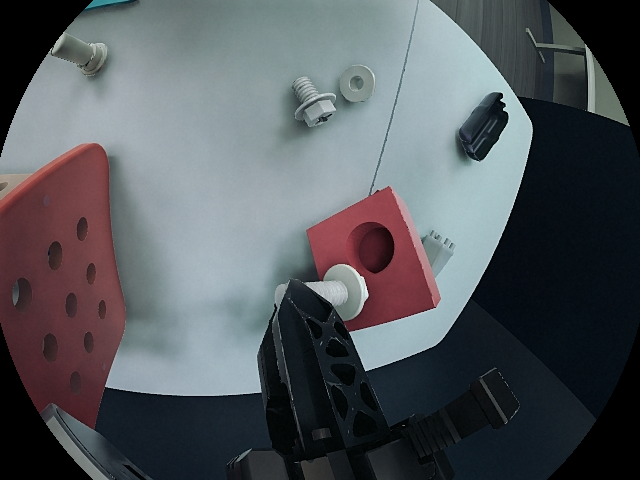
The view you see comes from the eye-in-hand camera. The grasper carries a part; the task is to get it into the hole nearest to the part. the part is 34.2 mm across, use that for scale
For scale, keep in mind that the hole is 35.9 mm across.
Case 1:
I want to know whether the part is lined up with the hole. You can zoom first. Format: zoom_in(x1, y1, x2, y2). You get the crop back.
zoom_in(240, 130, 490, 380)
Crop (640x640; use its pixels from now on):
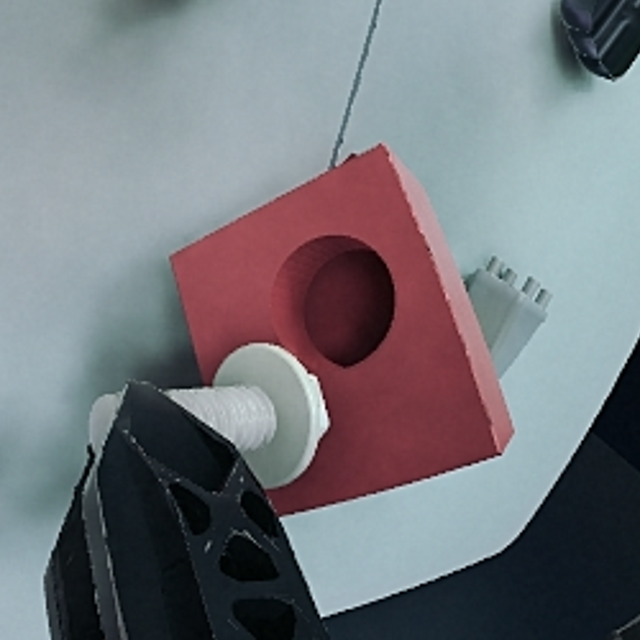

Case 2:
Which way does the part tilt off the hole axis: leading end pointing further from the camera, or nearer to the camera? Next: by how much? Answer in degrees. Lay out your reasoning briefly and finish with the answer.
If it were straight, the part would be seen about 26° from end-on
It's seen about 41° from end-on
Its tail end leans 41 - 26 = 15° further from the camera, so its leading end points nearer to the camera
Answer: Nearer, 15 degrees

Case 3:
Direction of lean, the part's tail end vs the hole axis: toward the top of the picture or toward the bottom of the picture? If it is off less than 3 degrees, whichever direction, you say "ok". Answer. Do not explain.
ok

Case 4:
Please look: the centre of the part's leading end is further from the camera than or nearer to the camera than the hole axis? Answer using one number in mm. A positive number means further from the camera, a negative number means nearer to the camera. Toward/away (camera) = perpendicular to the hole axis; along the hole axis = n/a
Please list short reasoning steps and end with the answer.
Leading end at [293, 412], hole at [330, 301]
Gap along the axis ≈ 11.1 mm
Pushed straight in, it lands at [311, 409]
Its miss has a component of 15.1 px further from the camera
Scale that way ≈ 3.49 px/mm
Offset = 15.1 / 3.49 = 4.3 mm
Answer: 4.3
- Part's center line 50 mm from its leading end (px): [121, 431]
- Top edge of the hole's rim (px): [330, 234]
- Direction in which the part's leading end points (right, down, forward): [0.75, 0.07, 0.65]
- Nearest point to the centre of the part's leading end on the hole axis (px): [313, 297]
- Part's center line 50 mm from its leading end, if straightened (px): [169, 430]
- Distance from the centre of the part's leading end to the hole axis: 28.7 mm
